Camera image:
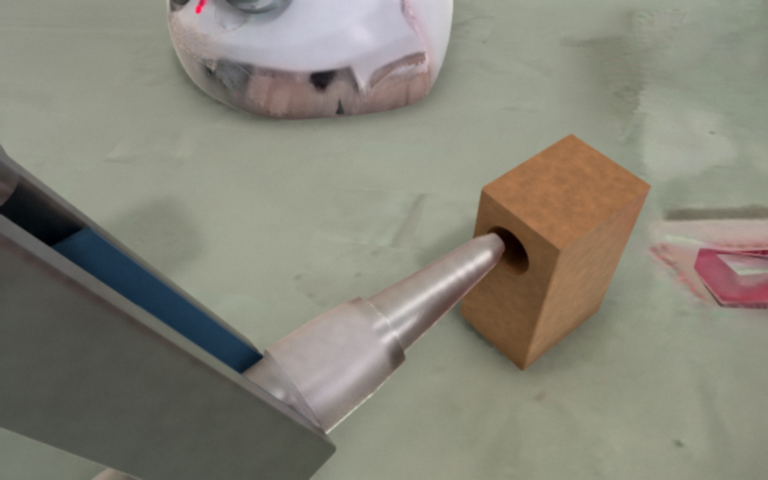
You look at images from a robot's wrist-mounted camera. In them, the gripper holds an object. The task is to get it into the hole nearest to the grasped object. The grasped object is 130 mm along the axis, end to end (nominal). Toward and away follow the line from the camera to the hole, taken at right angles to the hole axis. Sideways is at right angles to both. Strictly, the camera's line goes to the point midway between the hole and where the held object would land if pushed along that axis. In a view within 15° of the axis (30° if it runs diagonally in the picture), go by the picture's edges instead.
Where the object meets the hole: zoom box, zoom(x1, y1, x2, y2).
zoom(320, 150, 580, 410)
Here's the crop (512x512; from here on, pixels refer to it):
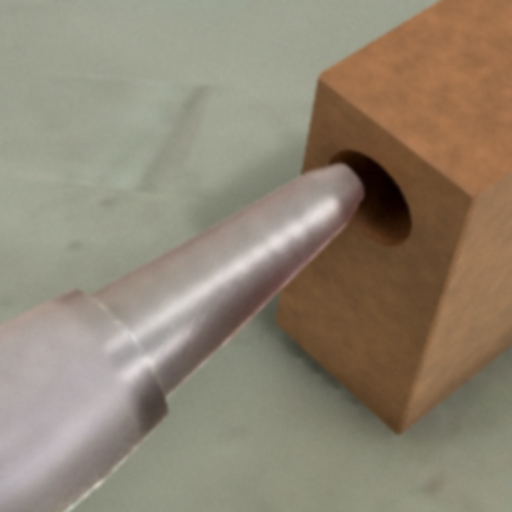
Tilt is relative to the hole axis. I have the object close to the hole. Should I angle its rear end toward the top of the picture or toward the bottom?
Top
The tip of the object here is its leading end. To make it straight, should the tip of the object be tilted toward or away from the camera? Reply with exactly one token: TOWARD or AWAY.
AWAY
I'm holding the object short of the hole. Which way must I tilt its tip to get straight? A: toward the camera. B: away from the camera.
B
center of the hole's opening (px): [368, 198]
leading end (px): [349, 180]
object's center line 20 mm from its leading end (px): [221, 273]
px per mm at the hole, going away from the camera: 4.7
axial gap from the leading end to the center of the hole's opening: 1 mm
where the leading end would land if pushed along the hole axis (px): [357, 175]
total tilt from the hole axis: 8°
